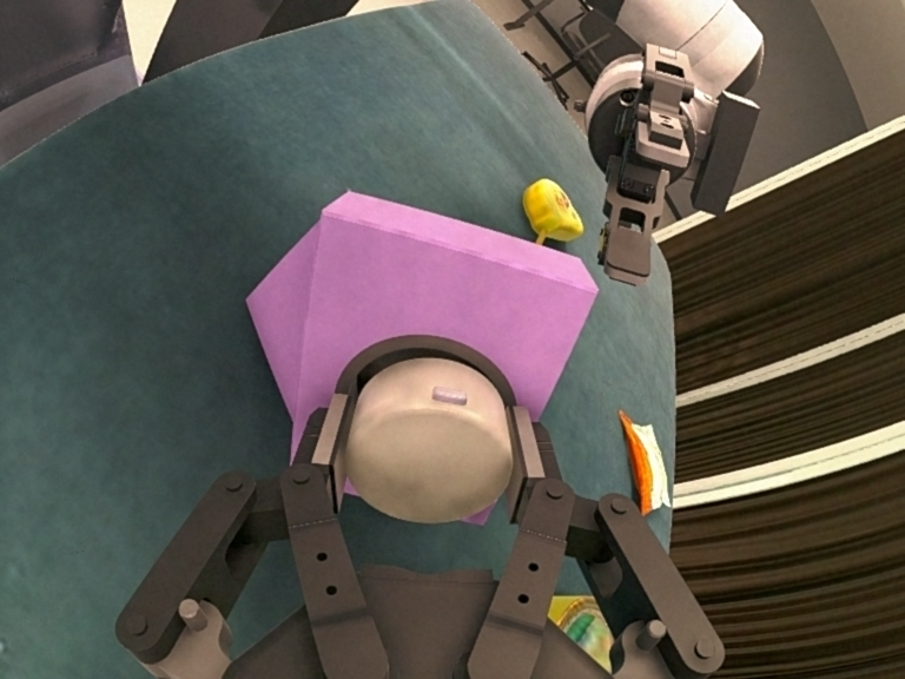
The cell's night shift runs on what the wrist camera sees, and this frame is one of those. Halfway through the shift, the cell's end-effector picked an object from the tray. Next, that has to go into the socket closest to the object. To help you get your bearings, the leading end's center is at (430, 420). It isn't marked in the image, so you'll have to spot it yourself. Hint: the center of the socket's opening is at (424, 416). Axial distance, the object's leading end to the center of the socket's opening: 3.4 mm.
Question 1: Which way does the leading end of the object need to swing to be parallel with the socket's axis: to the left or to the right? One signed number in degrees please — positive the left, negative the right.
-4

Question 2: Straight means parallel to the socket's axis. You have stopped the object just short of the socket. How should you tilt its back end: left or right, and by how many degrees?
Left, 4°

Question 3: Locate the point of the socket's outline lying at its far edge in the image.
(415, 471)

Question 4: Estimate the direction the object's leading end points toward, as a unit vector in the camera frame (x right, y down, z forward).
[-0.02, -0.50, 0.87]

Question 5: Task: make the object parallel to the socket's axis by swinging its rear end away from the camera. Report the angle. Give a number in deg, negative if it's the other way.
-1

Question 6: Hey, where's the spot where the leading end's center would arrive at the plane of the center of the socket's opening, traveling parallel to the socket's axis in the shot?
(430, 415)

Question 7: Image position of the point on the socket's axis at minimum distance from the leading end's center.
(423, 422)

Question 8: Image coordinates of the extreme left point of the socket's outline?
(346, 403)

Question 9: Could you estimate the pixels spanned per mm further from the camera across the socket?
2.1

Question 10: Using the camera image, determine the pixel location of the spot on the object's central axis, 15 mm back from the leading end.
(429, 449)

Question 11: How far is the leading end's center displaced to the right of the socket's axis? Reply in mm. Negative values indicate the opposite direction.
2.4

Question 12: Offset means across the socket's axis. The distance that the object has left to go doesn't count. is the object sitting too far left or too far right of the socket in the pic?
too far right

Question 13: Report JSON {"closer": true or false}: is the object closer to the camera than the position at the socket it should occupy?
{"closer": true}

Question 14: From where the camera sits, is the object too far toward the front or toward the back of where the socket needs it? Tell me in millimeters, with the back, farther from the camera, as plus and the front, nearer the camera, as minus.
-1.3 mm

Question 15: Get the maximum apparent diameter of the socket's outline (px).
158

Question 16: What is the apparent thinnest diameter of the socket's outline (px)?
123
